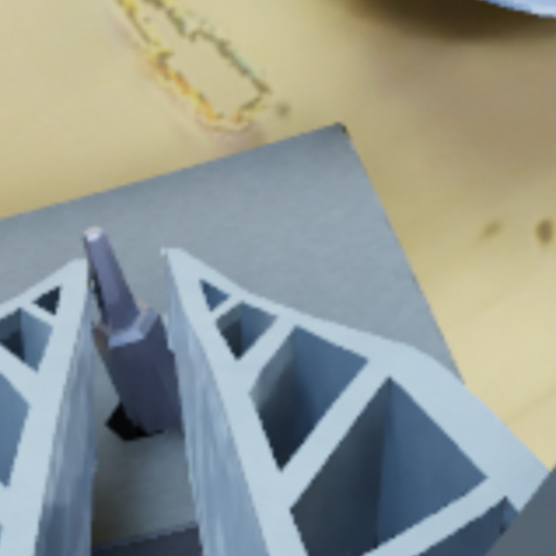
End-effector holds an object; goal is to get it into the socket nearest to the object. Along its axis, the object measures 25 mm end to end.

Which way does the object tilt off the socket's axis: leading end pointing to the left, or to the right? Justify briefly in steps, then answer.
Leading end at (163, 414)
20 mm back along its center line: (101, 269)
If it were straight, that would be at (107, 266)
The difference has a component of 6.6 px to the left
At about 10.39 px/mm, that's 6.6 / 10.39 = 0.6 mm
Its tail end leans asin(0.6 / 20) = 2° that way, so its leading end points to the right
So: right

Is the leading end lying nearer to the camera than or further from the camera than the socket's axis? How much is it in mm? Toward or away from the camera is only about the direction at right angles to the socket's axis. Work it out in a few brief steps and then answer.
Leading end at (163, 414), socket at (141, 415)
Gap along the axis ≈ 0.7 mm
Pushed straight in, it lands at (165, 418)
Its miss has a component of 11.4 px nearer to the camera
Scale that way ≈ 6.0 px/mm
Offset = 11.4 / 6.0 = 1.9 mm
So: 1.9 mm nearer
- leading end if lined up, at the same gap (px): (140, 410)
